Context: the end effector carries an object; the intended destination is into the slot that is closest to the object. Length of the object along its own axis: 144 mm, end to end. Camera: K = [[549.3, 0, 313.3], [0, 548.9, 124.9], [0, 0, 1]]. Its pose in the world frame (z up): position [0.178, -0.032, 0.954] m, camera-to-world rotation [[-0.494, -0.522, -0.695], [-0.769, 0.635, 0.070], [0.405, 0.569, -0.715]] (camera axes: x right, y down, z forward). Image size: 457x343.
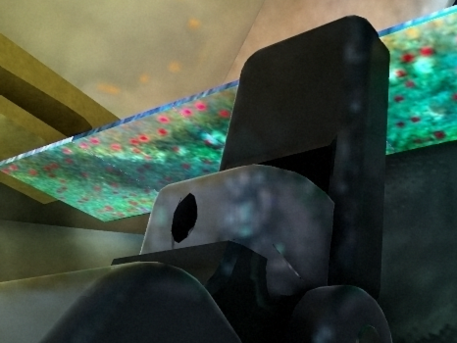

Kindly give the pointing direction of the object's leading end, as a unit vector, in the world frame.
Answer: [-0.06, 0.81, -0.58]
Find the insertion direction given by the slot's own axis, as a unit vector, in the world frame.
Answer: [0.00, 0.86, -0.51]
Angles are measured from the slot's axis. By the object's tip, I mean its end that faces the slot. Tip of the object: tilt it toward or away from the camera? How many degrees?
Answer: Toward, 6°
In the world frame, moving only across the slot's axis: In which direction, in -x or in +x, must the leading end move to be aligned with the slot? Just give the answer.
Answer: +x
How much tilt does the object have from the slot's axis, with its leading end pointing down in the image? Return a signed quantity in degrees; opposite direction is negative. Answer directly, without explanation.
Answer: -1
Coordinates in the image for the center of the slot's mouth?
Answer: (31, 97)
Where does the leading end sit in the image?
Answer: (61, 192)
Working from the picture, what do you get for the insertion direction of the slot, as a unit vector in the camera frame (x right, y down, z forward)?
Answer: [-0.87, 0.26, 0.42]
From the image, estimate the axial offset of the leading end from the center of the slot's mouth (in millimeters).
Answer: 1.6
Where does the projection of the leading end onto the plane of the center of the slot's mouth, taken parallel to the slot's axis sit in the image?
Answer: (56, 193)
